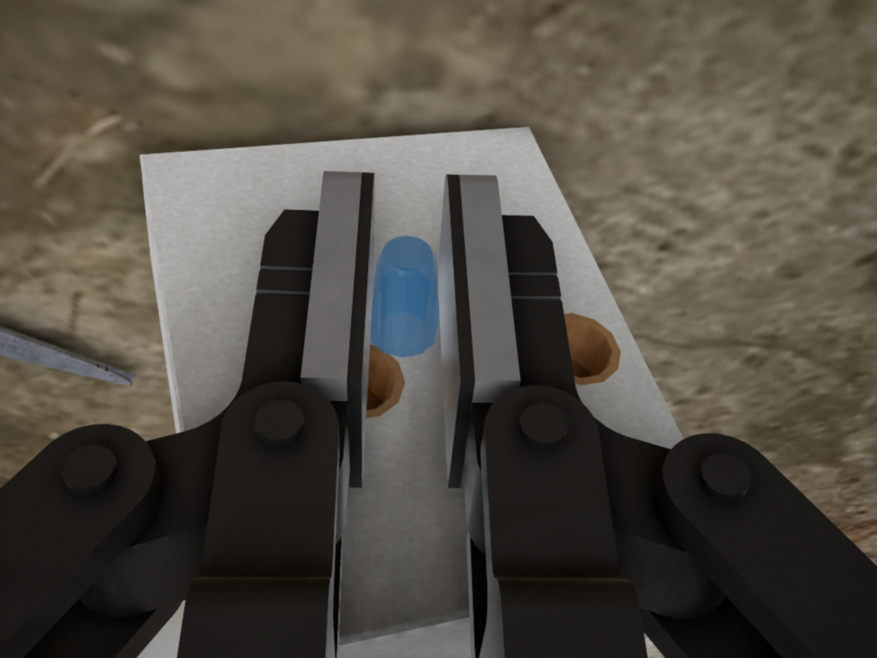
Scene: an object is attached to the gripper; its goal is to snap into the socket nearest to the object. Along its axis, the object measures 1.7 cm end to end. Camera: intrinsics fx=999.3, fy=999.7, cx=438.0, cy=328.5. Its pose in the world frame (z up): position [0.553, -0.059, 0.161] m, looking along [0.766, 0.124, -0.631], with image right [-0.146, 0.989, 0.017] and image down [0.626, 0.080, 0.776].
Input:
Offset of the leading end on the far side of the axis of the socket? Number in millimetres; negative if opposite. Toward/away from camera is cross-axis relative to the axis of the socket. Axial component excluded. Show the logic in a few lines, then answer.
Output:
Leading end at (402, 331), socket at (356, 379)
Gap along the axis ≈ 6.8 mm
Pushed straight in, it lands at (397, 357)
Its miss has a component of 28.2 px to the far side
Scale that way ≈ 5.01 px/mm
Offset = 28.2 / 5.01 = 5.6 mm
Final answer: 5.6
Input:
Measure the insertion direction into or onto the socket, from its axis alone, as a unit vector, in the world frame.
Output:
[1.00, 0.00, 0.00]
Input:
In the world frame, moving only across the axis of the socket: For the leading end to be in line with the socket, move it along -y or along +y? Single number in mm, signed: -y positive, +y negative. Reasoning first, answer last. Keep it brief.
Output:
Move right ≈ -5.9 mm, along [0.00, 0.99, 0.11]
Move to the far side ≈ -5.6 mm, along [0.00, 0.11, -0.99]
y: -5.9 × 0.99 + -5.6 × 0.11 = -6.5 mm
Final answer: 6.5
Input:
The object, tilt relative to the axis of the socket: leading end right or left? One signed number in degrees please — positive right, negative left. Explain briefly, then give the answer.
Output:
Leading end at (402, 331)
10 mm back along its center line: (405, 286)
If it were straight, that would be at (410, 289)
The difference has a component of 5.6 px left
At about 6.73 px/mm, that's 5.6 / 6.73 = 0.8 mm
Its tail end leans asin(0.8 / 10) = 5° that way, so its leading end points right
Final answer: 5
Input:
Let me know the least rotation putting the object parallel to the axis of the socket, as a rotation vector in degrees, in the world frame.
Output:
[0, 2, -5]
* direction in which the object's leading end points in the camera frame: [-0.07, 0.66, 0.75]
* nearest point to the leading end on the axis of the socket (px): (360, 353)
